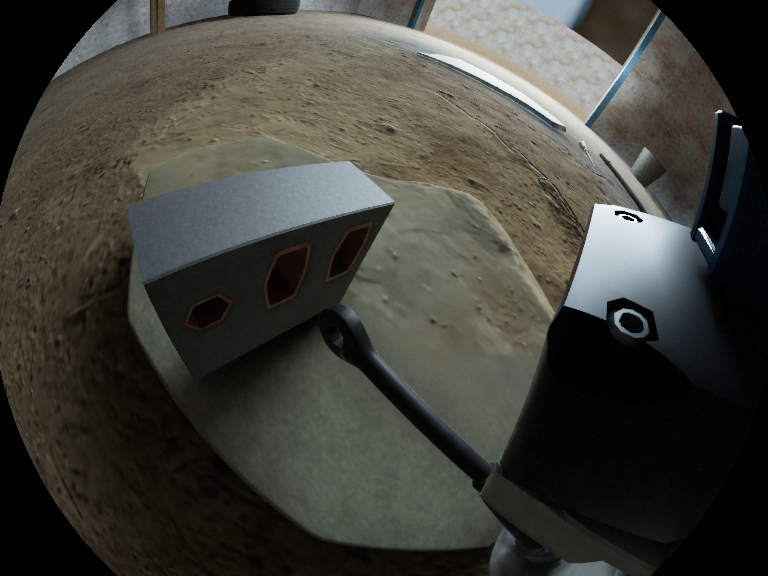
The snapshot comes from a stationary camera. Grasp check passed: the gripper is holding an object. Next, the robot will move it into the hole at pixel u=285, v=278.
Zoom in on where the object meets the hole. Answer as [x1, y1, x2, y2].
[160, 180, 470, 490]
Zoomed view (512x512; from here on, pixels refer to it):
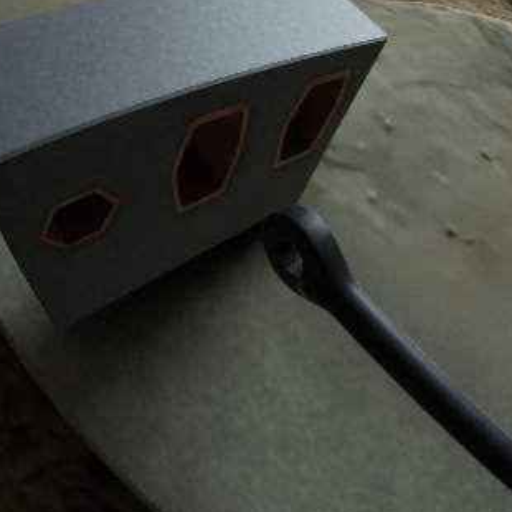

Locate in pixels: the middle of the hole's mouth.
(207,163)

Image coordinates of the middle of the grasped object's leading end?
(271,217)

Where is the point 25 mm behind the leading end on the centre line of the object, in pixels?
(356,311)

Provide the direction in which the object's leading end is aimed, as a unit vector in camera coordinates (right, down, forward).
[-0.68, -0.69, 0.25]

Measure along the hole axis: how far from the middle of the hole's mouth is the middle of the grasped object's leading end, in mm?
11.5 mm

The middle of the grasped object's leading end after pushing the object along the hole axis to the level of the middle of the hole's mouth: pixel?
(239,175)

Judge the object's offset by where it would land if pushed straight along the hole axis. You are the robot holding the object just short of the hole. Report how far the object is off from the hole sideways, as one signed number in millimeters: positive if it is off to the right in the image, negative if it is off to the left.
+3.6 mm

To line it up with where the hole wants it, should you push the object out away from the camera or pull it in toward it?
Pull in

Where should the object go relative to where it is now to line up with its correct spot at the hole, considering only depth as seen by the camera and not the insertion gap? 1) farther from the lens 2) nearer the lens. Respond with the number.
2

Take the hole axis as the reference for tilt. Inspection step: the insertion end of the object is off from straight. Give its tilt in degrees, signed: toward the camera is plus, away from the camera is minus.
-2°

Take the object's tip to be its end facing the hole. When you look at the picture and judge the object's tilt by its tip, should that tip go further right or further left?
The tip should go further right.

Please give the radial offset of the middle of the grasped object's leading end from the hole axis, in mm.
13.4 mm

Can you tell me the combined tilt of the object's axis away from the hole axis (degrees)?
3°
